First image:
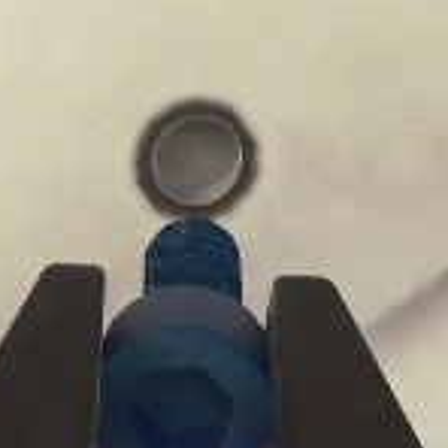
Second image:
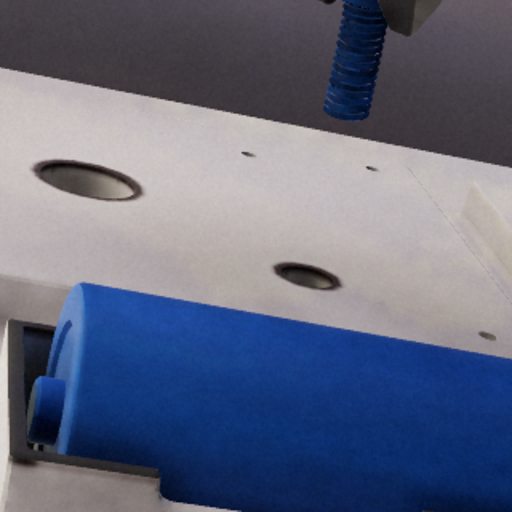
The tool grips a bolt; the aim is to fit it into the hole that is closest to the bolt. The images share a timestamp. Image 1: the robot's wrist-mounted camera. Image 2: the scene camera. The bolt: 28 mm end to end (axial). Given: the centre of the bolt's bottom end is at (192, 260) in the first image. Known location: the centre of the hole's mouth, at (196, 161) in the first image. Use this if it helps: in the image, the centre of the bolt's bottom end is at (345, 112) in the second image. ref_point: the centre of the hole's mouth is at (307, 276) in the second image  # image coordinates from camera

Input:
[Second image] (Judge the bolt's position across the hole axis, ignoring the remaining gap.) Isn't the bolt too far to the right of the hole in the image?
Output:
No
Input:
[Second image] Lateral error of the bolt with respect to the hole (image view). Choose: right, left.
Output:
Left
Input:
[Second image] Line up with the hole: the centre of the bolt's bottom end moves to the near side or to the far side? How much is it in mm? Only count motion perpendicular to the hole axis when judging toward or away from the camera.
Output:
2.6 mm to the far side
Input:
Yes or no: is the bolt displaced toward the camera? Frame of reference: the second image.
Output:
Yes
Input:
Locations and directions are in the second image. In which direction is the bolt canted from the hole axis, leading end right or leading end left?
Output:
right
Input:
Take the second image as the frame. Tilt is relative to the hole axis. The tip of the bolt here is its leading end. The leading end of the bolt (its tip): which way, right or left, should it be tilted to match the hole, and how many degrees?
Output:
Left, 4°
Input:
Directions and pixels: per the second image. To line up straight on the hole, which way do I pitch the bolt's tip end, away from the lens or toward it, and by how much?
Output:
Toward the lens, 7°
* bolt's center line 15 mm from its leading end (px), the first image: (188, 335)
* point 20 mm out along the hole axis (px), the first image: (195, 201)
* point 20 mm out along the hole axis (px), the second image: (337, 170)
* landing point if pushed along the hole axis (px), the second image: (299, 279)
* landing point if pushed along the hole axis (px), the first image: (194, 190)
